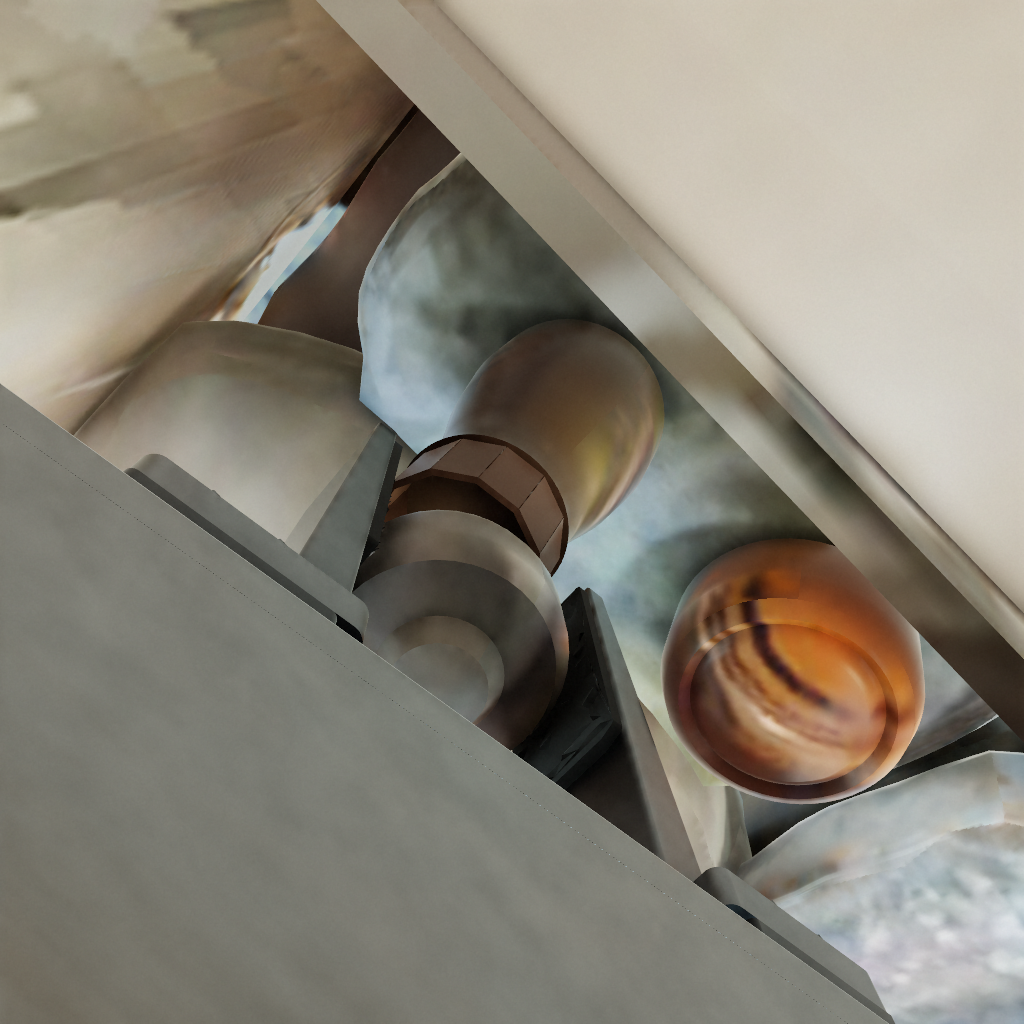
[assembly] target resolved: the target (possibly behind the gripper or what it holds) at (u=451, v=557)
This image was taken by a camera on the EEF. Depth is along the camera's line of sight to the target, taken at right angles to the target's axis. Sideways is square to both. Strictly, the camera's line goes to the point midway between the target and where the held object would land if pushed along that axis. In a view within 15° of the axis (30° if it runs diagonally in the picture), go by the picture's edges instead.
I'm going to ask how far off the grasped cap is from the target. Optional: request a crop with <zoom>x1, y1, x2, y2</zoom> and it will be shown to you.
<zoom>210, 330, 630, 750</zoom>
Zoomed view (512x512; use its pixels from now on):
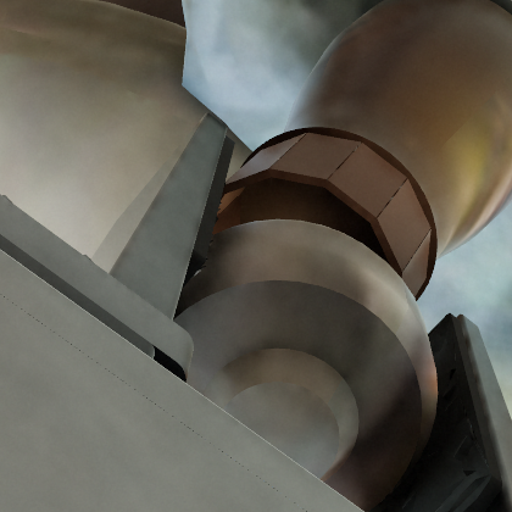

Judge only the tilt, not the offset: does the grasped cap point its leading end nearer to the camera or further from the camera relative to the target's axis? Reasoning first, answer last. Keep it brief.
Leading end at (281, 352)
20 mm back along its center line: (278, 415)
If it were straight, that would be at (224, 426)
The difference has a component of 34.1 px nearer to the camera
At about 5.98 px/mm, that's 34.1 / 5.98 = 5.7 mm
Its rear end leans asin(5.7 / 20) = 17° that way, so its leading end points further from the camera
Answer: further

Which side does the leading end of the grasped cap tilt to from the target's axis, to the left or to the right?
left
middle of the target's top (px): (293, 276)
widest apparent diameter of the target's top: 226 px
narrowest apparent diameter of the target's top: 188 px
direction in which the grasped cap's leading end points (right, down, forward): [-0.05, -0.31, 0.95]
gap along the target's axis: 20.2 mm
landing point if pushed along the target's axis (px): (327, 290)
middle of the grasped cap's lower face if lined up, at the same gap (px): (244, 336)
